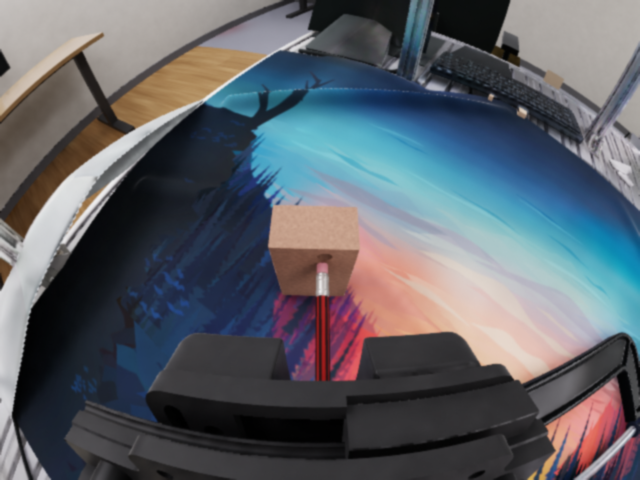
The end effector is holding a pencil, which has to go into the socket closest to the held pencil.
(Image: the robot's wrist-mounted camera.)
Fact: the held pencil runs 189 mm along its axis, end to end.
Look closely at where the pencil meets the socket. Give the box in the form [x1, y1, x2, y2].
[280, 220, 380, 320]
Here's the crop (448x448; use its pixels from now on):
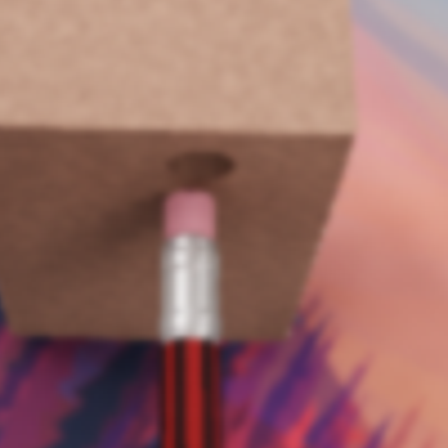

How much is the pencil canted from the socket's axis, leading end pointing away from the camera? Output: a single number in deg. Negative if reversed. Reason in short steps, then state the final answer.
If it were straight, the pencil would be seen about 66° from end-on
It's seen about 66° from end-on
Its rear end leans 66 - 66 = 0°
Final answer: 0

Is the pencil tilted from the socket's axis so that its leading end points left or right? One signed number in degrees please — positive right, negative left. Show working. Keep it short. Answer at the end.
Leading end at [189, 198]
30 mm back along its center line: [190, 402]
If it were straight, that would be at [187, 401]
The difference has a component of 3.2 px right
At about 7.48 px/mm, that's 3.2 / 7.48 = 0.4 mm
Its rear end leans asin(0.4 / 30) = 1° that way, so its leading end points left
Final answer: -1

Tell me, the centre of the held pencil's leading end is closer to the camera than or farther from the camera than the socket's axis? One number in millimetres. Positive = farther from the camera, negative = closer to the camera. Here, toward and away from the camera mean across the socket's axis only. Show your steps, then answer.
Leading end at [189, 198], socket at [201, 165]
Gap along the axis ≈ 1.0 mm
Pushed straight in, it lands at [189, 191]
Its miss has a component of 26.2 px farther from the camera
Scale that way ≈ 3.01 px/mm
Offset = 26.2 / 3.01 = 8.7 mm
Final answer: 8.7

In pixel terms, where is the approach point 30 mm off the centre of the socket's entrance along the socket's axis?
[199, 376]

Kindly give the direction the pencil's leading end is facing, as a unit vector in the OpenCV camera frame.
[0.00, -0.88, 0.48]
